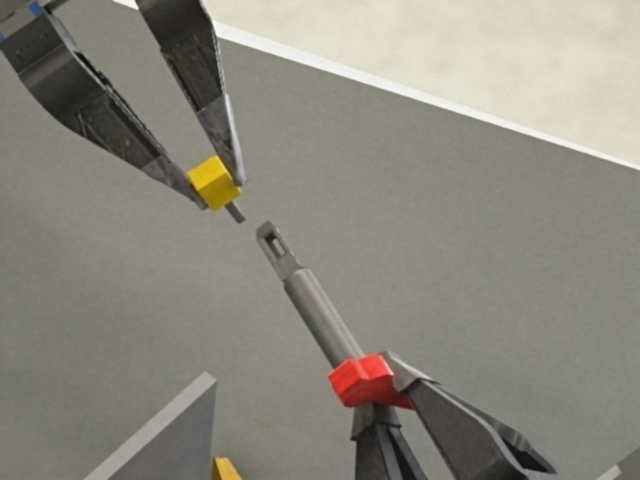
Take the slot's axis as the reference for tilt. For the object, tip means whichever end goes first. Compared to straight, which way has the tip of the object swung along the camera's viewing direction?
Away from the camera
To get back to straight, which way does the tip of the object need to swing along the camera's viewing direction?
Toward the camera
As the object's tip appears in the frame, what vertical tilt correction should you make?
Tip tilted up
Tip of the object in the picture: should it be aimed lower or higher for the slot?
higher
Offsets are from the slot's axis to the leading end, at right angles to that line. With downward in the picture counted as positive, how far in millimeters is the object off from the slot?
-5 mm
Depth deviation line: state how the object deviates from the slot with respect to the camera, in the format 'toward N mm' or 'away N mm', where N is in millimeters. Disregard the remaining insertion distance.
away 8 mm
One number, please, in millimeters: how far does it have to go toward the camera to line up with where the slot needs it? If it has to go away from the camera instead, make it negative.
+8 mm
